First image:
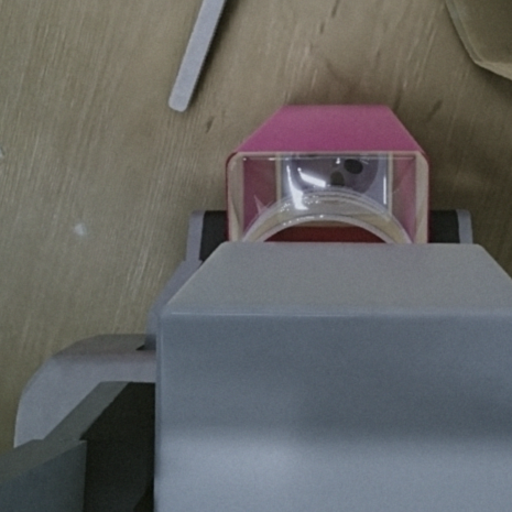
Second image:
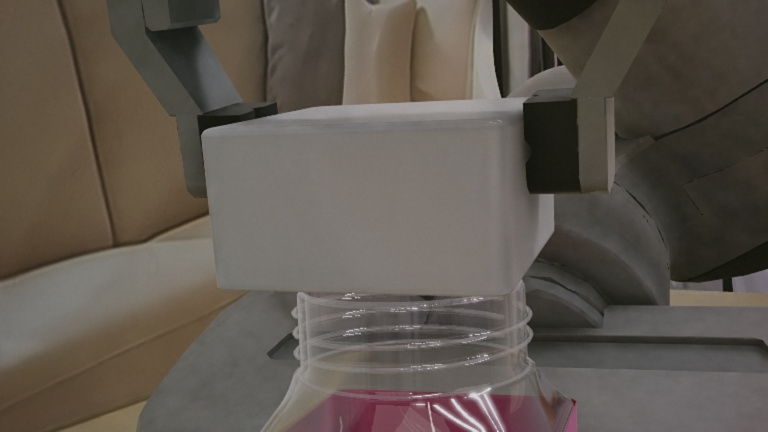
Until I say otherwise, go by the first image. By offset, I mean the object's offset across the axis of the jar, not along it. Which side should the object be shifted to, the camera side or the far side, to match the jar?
The camera side, 11.4 mm.

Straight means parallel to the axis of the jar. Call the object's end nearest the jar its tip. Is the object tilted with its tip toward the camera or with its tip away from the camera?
It's tilted 6° with its tip away from the camera.

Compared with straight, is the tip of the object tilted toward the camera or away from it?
The tip is tilted 6° away from the camera.

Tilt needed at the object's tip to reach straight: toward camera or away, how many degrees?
Toward, 6°

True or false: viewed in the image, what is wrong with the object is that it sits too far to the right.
True
